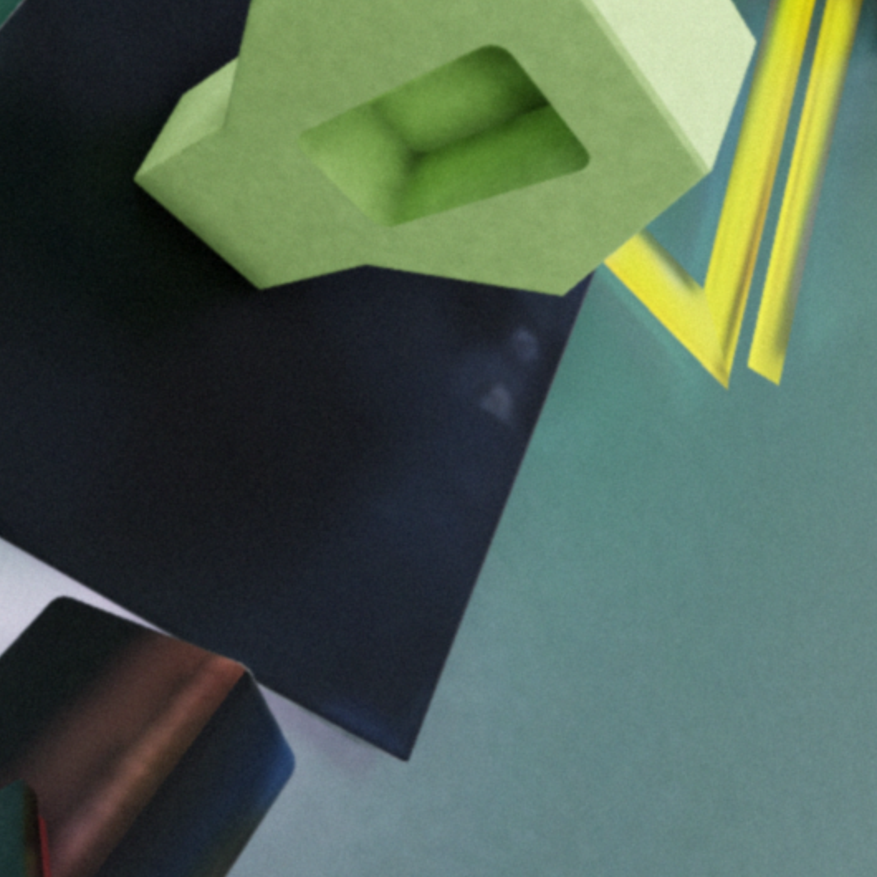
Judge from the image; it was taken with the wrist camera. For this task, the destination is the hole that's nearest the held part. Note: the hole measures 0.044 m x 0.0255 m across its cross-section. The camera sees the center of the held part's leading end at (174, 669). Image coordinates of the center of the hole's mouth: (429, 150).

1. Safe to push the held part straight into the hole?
Not yet. Swing the held part's back end 12° right and 16° to the far side, pivoting on its leading end. Roll it 16° counterclockwise, as seen from its back end. Move the held part 1.3 mm right and 21.4 mm to the near side. Then slide it straight in.
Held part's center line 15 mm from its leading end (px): (113, 746)
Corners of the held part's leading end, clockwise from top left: (59, 586), (253, 660), (305, 762), (117, 675)
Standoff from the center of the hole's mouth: 89.2 mm
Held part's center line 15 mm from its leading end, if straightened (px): (131, 761)
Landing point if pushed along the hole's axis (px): (388, 219)
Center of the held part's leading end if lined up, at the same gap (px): (187, 665)
